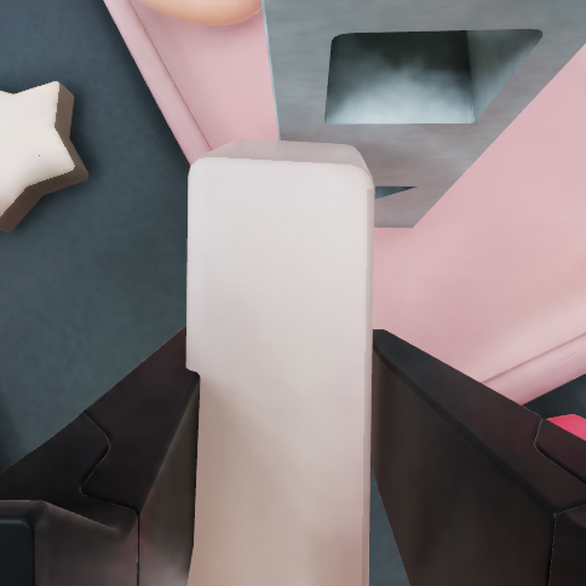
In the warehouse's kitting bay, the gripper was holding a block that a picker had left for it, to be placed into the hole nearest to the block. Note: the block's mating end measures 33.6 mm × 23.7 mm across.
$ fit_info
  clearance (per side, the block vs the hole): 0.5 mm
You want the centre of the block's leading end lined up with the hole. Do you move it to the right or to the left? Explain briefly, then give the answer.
Leading end at [287, 146], hole at [415, 85]
Gap along the axis ≈ 7.8 mm
Pushed straight in, it lands at [287, 97]
Its miss has a component of 127.5 px to the left
Scale that way ≈ 6.88 px/mm
Offset = 127.5 / 6.88 = 18.5 mm
So: right

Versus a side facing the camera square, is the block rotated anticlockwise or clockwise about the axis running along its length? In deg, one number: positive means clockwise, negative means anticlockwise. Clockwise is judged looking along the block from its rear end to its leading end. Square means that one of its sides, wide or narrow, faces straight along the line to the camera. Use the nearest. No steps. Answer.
-4

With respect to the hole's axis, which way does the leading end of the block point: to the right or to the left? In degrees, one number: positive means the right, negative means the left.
3

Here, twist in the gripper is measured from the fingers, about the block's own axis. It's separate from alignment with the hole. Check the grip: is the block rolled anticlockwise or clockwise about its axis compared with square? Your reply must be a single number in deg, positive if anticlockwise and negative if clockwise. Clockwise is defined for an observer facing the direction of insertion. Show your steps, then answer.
Across its leading end, its midline runs from [212, 144] to [364, 149]
Square in the fingers, that would run from [211, 145] to [362, 148]
So it's rolled about 10° anticlockwise
So: 10

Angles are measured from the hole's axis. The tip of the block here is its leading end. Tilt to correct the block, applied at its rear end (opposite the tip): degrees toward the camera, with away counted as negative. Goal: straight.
22°

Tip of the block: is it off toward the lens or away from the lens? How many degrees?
Toward the lens, 22°

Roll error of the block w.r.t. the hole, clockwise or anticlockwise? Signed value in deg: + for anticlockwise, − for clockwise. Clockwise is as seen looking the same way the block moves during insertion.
2

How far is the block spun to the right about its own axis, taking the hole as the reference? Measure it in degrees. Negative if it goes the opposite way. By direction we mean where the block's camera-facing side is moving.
-2

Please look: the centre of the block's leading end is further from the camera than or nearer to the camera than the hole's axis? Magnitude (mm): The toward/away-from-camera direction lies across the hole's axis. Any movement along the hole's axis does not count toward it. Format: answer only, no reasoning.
further, 3.4 mm

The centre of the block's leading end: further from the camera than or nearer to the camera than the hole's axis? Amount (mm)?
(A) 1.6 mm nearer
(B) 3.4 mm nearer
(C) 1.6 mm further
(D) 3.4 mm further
D
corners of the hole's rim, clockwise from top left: [332, 31], [548, 29], [474, 124], [324, 123]
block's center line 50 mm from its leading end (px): [278, 480]
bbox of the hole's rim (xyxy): [324, 29, 548, 124]
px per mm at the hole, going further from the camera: 2.7
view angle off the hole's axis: 68 deg
